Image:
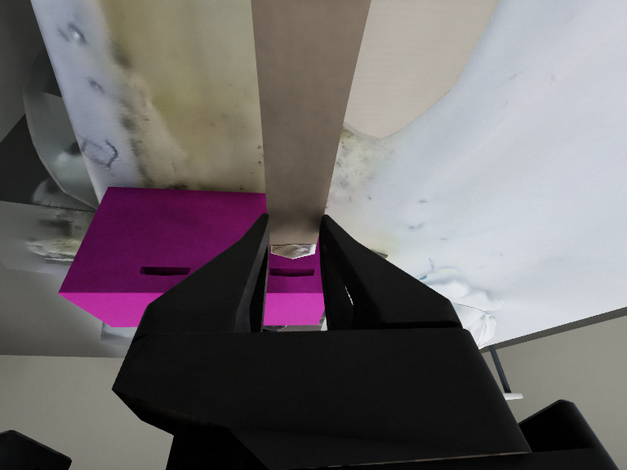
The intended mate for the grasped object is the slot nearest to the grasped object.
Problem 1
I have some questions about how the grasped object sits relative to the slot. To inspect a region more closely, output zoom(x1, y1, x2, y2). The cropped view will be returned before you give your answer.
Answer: zoom(220, 100, 430, 310)
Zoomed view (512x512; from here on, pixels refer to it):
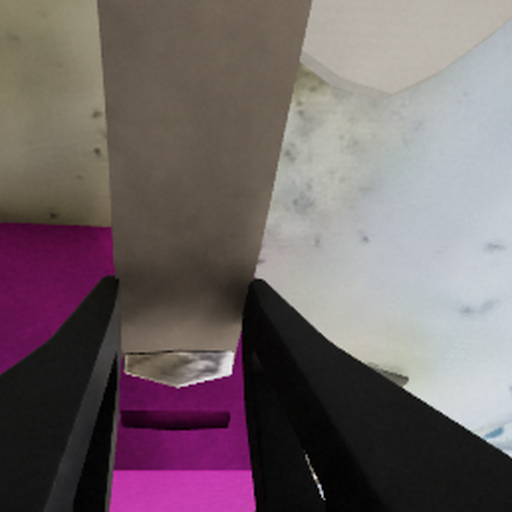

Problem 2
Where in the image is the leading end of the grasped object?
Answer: (177,383)

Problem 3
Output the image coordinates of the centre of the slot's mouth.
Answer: (175,420)

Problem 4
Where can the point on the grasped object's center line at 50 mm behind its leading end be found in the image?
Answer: (186,255)

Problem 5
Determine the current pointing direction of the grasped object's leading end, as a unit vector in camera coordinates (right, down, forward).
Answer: [-0.09, 0.51, 0.86]

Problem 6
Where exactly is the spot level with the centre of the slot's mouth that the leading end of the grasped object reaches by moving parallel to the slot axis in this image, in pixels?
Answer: (174,411)

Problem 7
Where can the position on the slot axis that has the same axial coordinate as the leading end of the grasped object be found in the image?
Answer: (178,393)

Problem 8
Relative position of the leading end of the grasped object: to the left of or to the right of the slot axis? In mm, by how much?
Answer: left, 0.5 mm

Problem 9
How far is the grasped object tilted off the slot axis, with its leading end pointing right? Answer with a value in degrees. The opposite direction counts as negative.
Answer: +1

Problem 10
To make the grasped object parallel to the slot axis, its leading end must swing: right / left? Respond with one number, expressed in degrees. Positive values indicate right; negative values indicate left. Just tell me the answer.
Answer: -1

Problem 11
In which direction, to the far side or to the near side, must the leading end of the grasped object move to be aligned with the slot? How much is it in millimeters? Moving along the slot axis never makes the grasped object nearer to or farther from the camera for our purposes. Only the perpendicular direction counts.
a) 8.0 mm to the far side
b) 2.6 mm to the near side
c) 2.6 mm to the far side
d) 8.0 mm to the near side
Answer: b

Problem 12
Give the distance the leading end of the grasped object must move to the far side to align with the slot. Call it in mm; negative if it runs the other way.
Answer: -2.6

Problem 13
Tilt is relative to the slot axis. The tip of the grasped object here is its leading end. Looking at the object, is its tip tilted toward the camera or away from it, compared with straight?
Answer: away

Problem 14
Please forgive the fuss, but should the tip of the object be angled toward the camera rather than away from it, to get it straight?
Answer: Yes

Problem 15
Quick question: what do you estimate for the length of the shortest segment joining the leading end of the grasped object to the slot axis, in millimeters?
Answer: 2.7 mm
